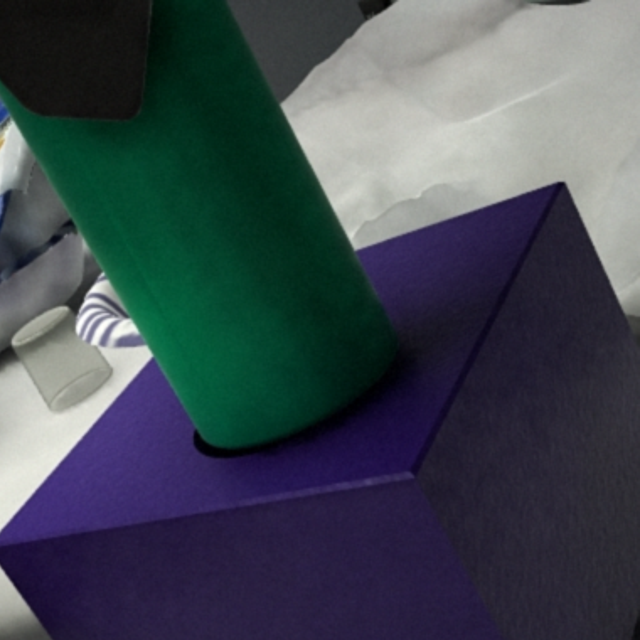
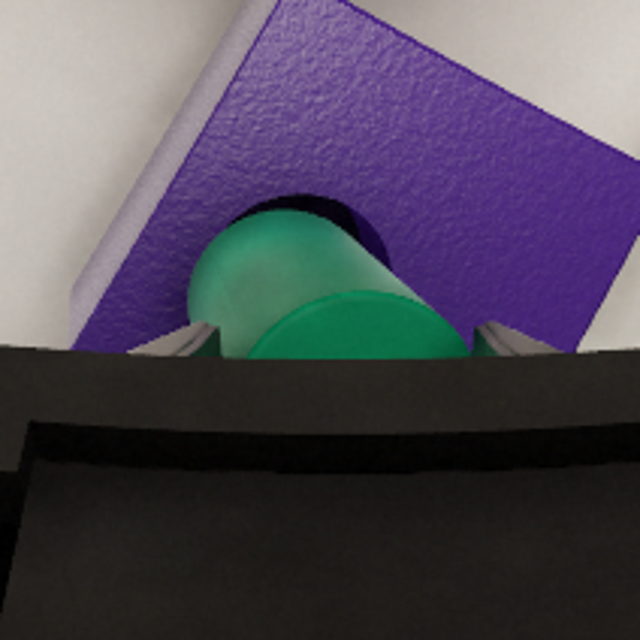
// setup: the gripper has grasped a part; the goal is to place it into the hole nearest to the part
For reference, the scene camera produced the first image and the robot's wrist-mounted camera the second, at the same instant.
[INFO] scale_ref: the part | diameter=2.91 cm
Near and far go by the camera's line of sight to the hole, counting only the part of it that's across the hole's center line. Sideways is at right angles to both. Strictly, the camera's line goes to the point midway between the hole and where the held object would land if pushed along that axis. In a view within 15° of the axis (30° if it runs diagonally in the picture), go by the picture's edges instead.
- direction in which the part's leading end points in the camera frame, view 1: [0.50, 0.81, 0.29]
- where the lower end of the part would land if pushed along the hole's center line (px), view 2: (279, 296)
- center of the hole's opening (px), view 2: (298, 285)
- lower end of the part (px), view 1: (298, 386)
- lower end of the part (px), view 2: (280, 298)
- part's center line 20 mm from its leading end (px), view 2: (302, 330)
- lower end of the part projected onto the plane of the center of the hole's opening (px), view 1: (302, 394)

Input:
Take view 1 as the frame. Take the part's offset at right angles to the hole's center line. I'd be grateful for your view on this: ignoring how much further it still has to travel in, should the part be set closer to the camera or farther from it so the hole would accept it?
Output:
farther

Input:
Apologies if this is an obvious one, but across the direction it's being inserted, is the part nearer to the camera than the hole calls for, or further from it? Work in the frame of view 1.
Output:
nearer
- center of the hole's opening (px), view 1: (288, 391)

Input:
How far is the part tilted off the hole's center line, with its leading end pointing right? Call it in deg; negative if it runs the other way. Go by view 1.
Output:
-1

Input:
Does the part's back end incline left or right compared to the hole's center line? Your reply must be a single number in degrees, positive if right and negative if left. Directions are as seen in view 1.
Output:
1
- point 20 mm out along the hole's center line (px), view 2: (319, 314)
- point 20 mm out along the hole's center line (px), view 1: (218, 268)
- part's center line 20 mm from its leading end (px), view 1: (227, 259)
